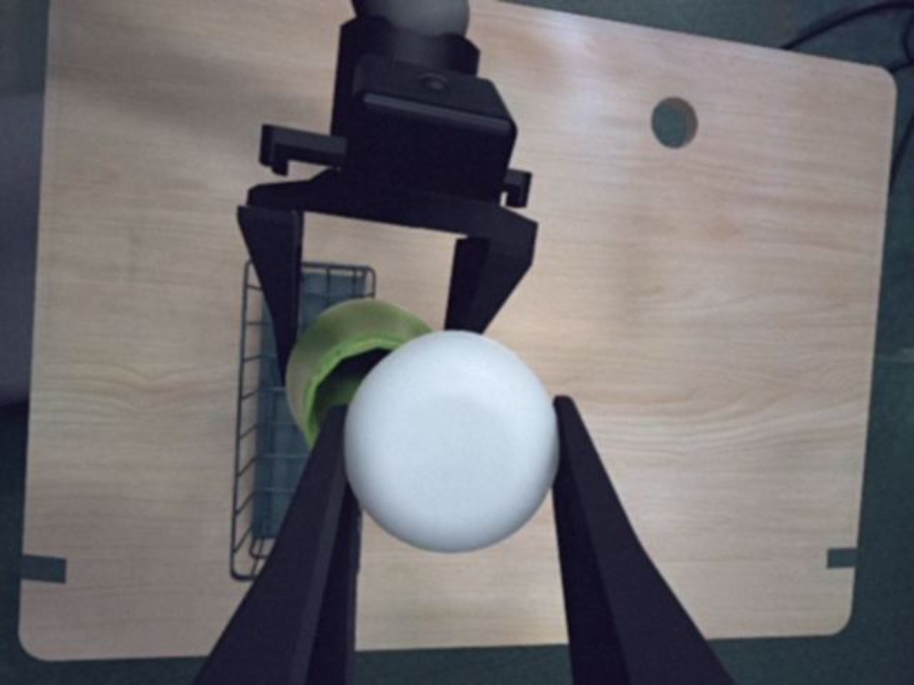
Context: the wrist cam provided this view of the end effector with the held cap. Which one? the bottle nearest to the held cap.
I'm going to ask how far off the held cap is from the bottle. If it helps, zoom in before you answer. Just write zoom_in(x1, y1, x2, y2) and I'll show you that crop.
zoom_in(200, 160, 640, 600)
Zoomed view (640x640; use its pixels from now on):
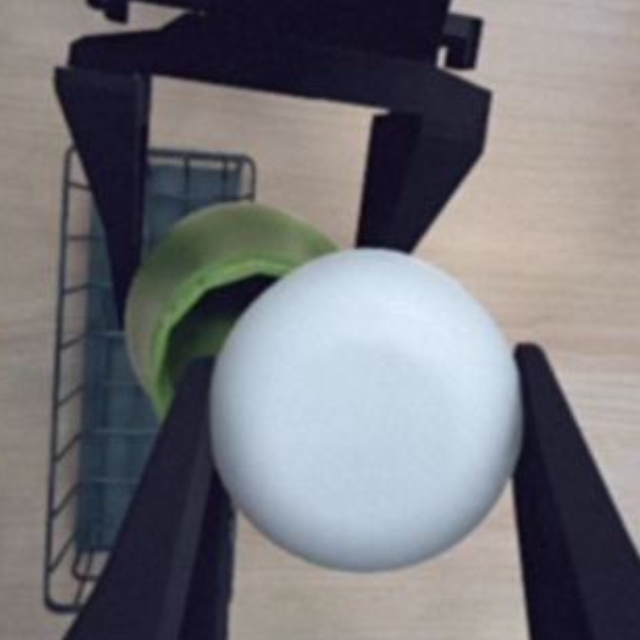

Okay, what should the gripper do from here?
Tilt the held cap's tail end 10° right and 2° up in the image, pivoting on its leading end. Shift the held cap 15.8 mm left. Then guide it straight on.

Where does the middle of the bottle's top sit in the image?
[264, 377]

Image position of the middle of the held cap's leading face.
[367, 384]

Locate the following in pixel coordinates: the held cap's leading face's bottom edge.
[367, 516]

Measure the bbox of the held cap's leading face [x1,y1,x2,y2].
[231, 248, 503, 516]

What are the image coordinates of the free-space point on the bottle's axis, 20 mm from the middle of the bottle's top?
[272, 400]

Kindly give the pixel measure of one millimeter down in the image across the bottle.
6.0

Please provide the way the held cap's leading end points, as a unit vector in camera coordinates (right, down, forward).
[-0.01, -0.08, 1.00]

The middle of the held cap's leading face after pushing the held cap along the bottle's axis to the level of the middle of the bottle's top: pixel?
[358, 375]
